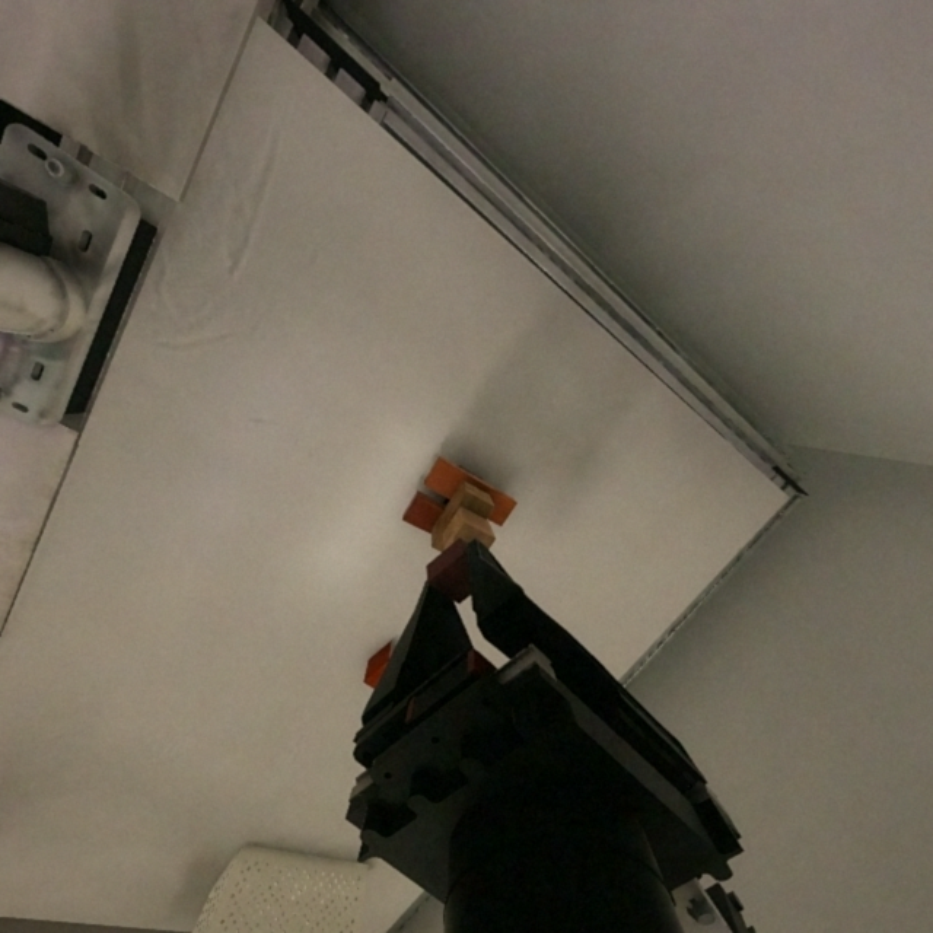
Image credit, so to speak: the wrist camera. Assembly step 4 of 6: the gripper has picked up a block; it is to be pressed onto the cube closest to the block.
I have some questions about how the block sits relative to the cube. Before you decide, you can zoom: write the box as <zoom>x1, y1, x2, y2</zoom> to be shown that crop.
<zoom>390, 490, 540, 640</zoom>
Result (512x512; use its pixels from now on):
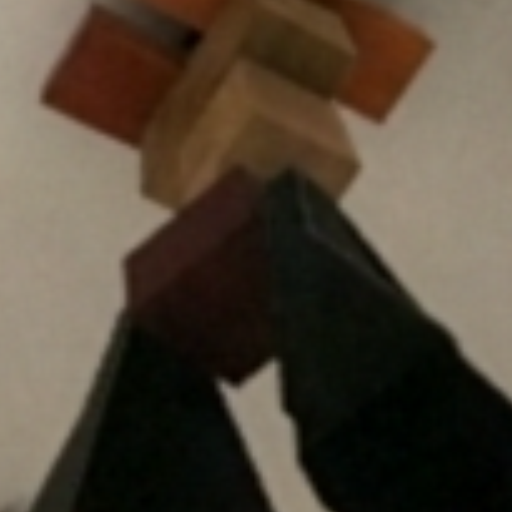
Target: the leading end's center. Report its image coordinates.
[230, 249]
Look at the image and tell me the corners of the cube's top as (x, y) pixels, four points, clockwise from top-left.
[252, 110], [366, 167], [295, 270], [181, 218]
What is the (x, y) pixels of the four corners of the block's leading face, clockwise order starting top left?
[119, 257], [238, 159], [337, 241], [224, 331]
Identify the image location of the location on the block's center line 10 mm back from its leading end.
[239, 288]
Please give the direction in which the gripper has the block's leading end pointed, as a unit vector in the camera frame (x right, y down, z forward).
[-0.18, -0.39, 0.90]
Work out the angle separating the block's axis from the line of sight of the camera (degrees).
43
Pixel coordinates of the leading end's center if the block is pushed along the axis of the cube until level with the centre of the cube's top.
[219, 172]
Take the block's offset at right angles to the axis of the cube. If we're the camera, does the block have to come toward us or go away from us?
away from us
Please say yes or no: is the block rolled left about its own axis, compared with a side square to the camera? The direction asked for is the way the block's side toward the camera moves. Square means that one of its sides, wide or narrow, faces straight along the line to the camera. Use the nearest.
Yes
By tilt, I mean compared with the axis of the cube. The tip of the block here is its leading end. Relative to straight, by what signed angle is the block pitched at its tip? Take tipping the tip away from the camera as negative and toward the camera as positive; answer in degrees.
+8°
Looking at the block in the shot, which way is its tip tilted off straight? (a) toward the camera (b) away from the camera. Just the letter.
a
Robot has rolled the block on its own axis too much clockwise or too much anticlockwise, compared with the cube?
clockwise
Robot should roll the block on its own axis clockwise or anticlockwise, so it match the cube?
anticlockwise
